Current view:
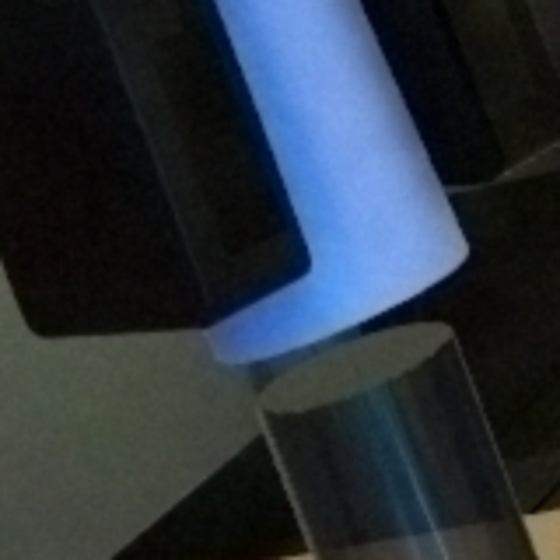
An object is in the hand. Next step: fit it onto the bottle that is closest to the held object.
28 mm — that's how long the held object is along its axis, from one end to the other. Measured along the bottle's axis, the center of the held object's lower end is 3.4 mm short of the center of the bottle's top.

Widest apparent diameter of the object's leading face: 275 px
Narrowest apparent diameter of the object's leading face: 44 px

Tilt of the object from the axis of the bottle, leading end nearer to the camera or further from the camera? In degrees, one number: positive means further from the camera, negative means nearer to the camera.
-4.3

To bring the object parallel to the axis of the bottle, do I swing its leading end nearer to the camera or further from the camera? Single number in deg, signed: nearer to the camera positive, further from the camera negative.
-4.3
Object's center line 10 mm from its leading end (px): [282, 163]
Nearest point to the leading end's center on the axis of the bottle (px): [333, 317]
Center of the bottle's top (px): [352, 366]
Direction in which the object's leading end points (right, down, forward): [0.37, 0.92, 0.14]

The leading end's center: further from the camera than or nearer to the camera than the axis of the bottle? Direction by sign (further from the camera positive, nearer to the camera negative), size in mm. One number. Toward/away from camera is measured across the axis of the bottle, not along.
1.7

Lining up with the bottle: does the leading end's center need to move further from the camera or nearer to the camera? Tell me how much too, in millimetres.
Nearer, 1.7 mm
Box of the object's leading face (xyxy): [217, 248, 470, 366]
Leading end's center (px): [344, 305]
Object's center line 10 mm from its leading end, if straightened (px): [289, 162]
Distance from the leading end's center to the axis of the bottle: 1.9 mm
